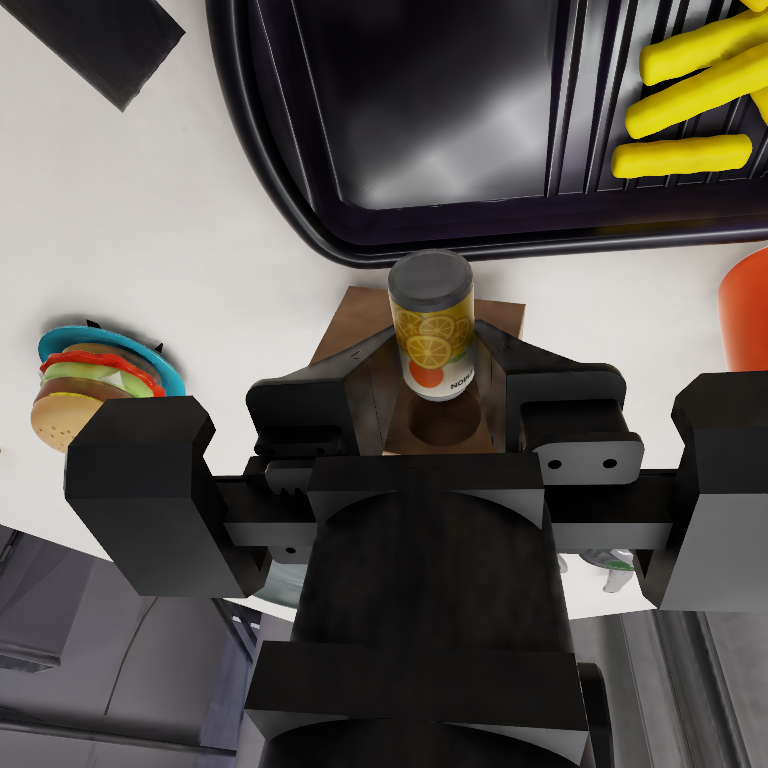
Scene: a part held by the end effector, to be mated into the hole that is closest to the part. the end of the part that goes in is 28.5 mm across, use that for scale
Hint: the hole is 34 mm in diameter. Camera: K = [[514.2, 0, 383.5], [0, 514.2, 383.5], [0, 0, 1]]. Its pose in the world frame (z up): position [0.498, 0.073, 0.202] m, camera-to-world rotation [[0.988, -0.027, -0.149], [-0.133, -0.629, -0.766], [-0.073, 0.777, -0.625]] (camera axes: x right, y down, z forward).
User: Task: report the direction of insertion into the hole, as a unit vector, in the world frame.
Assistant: [0.00, -1.00, 0.00]
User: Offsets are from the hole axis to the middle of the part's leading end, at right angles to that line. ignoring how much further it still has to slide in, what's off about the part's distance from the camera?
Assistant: it's too close
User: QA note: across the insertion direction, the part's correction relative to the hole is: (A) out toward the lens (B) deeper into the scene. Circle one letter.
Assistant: B
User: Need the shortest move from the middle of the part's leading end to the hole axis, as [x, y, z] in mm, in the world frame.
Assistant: [0.1, 0.0, -3.8]
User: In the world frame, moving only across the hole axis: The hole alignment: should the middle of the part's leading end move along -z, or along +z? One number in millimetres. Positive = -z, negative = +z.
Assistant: +3.8
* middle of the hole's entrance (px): (443, 414)
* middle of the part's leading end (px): (439, 378)
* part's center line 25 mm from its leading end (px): (435, 334)
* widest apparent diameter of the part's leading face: 60 px
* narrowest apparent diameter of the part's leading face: 45 px
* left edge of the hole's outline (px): (405, 416)
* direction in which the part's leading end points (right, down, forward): [0.15, 0.63, 0.76]
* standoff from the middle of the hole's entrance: 29.6 mm
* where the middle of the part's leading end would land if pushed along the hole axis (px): (442, 421)
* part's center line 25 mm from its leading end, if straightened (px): (436, 335)
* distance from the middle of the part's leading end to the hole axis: 3.8 mm
